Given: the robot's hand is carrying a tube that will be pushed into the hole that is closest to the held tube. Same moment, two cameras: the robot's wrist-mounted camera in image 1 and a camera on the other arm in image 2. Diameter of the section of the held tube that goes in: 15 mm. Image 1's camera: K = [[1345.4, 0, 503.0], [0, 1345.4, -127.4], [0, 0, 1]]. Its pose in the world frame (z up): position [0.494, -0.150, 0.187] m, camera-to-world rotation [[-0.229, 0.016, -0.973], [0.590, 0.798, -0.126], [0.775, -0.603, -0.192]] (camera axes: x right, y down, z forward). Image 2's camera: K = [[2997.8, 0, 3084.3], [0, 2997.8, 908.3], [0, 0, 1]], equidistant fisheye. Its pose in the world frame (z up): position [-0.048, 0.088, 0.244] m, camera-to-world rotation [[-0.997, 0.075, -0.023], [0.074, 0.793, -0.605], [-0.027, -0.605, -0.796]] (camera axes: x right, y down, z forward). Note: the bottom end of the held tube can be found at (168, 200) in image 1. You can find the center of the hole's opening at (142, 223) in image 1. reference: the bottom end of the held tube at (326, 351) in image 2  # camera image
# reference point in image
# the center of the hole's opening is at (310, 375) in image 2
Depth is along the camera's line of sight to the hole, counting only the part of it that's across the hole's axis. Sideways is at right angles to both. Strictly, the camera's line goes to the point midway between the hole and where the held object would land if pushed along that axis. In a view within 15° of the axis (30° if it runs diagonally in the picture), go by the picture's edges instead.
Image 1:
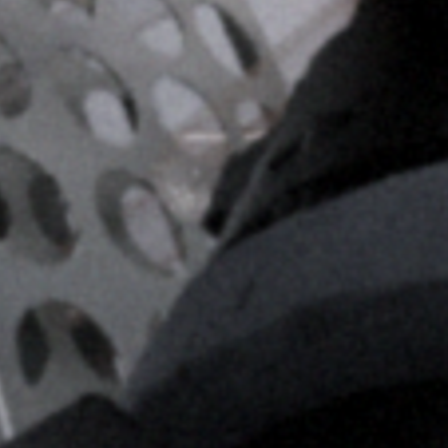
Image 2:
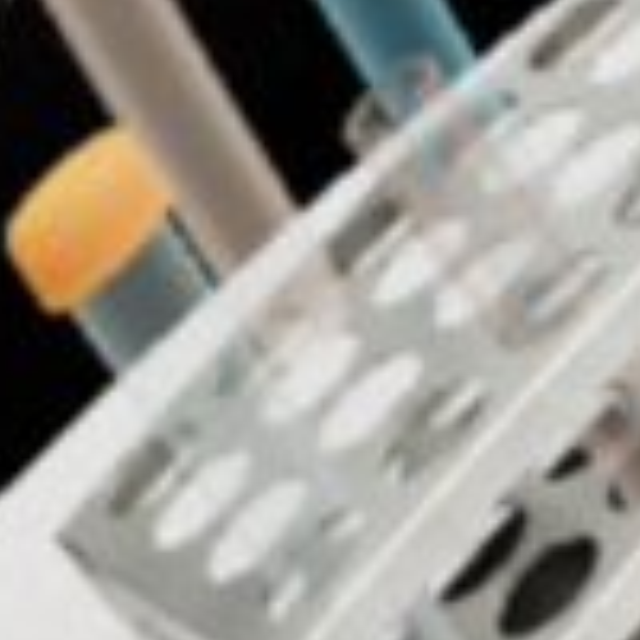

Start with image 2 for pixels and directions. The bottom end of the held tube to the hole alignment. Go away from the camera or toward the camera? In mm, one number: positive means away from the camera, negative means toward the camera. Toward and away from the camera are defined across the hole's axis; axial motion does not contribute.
+3.9
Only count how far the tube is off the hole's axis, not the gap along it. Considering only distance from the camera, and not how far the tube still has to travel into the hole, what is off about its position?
It is too close to the camera
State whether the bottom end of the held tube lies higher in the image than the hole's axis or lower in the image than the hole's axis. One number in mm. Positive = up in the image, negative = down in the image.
+3.8
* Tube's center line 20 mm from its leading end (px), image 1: (264, 121)
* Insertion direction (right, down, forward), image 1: [-0.77, 0.60, 0.19]
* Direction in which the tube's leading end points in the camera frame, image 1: [-0.76, 0.63, 0.18]
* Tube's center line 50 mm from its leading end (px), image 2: (147, 67)
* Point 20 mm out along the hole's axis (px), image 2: (235, 270)
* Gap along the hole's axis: 2.4 mm
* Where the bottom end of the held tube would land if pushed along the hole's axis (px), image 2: (335, 364)
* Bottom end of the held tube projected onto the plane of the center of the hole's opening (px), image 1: (157, 209)
